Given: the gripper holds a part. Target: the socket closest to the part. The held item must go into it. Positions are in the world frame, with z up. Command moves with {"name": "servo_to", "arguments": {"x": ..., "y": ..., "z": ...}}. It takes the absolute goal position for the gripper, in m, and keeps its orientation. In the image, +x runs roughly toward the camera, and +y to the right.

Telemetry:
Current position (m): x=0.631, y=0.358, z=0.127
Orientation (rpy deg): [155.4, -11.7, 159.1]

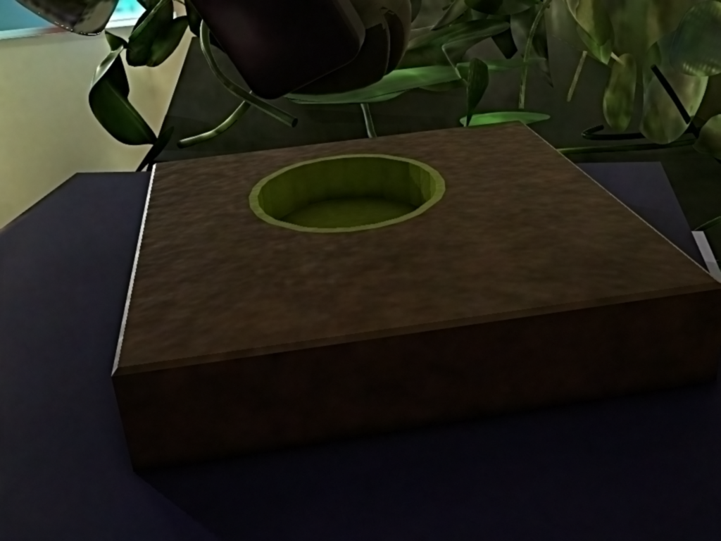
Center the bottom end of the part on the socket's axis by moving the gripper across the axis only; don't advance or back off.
{"name": "servo_to", "arguments": {"x": 0.635, "y": 0.361, "z": 0.127}}
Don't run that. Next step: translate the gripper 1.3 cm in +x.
{"name": "servo_to", "arguments": {"x": 0.644, "y": 0.358, "z": 0.127}}
